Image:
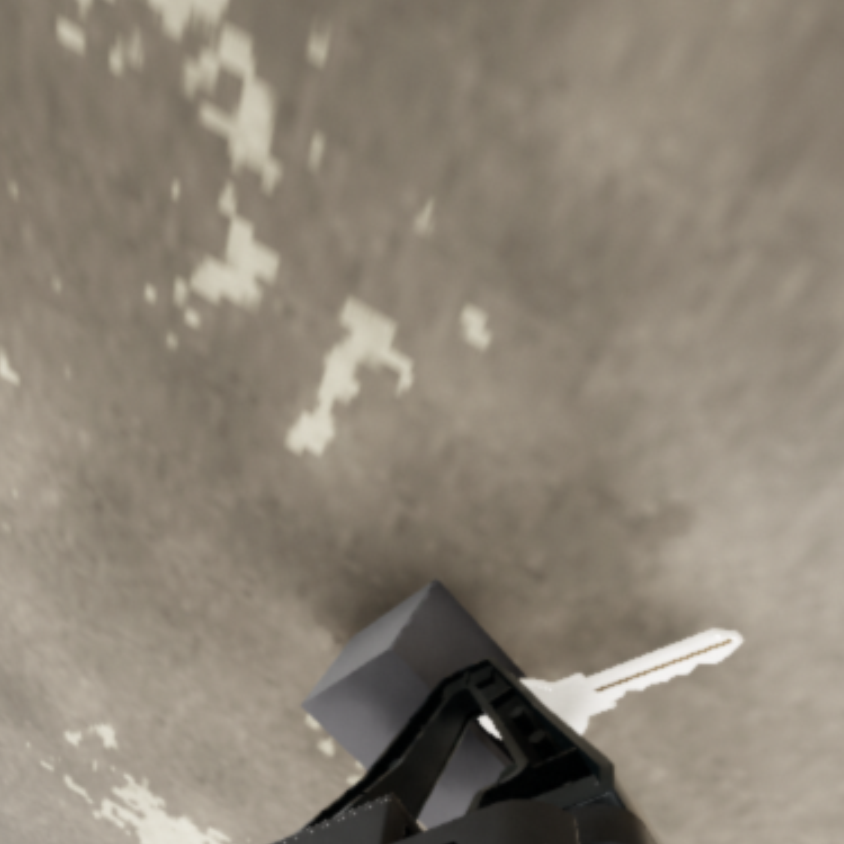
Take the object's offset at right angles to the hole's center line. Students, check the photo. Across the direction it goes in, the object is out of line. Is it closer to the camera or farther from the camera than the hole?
Closer
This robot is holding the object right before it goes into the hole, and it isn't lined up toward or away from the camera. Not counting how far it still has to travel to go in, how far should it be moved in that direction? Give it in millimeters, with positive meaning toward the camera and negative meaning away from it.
-6.9 mm
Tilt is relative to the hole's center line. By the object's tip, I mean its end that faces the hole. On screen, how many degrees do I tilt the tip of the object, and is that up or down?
3°, down
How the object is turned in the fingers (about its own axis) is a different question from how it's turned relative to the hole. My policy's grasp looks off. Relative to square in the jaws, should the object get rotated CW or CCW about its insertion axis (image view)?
CW
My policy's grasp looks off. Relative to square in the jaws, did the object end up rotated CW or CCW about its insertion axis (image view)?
CCW
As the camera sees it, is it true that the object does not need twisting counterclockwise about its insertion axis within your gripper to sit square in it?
Yes
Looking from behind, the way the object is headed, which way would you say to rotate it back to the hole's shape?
Clockwise.
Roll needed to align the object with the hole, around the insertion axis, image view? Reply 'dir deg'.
cw 17
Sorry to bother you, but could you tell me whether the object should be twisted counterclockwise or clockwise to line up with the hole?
Clockwise
